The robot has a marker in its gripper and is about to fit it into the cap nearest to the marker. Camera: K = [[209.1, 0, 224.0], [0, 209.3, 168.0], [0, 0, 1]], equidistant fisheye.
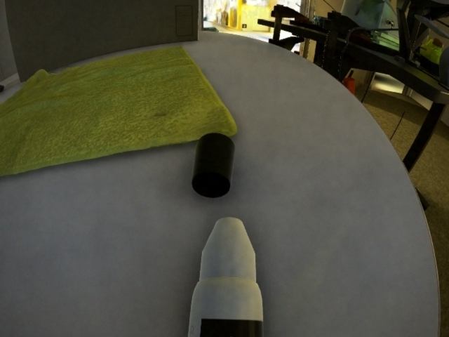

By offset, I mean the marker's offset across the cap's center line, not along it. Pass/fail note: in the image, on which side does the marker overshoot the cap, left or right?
Right
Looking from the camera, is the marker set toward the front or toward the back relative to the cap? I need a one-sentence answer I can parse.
It is set toward the front.
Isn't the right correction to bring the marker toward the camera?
No
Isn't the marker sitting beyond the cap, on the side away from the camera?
No
